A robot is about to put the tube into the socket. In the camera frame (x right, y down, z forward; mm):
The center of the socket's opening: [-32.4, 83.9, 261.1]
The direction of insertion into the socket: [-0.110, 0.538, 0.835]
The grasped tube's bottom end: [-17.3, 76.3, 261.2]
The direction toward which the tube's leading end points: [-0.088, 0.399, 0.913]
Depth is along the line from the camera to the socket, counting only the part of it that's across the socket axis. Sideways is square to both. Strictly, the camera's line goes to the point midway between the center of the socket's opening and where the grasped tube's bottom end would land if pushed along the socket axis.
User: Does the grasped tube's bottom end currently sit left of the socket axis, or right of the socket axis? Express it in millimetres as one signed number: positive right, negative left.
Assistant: 14
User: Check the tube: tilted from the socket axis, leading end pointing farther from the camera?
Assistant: Yes
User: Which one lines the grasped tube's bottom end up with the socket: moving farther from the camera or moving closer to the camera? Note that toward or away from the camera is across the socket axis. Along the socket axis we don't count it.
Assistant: Closer
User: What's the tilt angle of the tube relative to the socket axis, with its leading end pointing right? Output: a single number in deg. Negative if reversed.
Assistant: 0.7
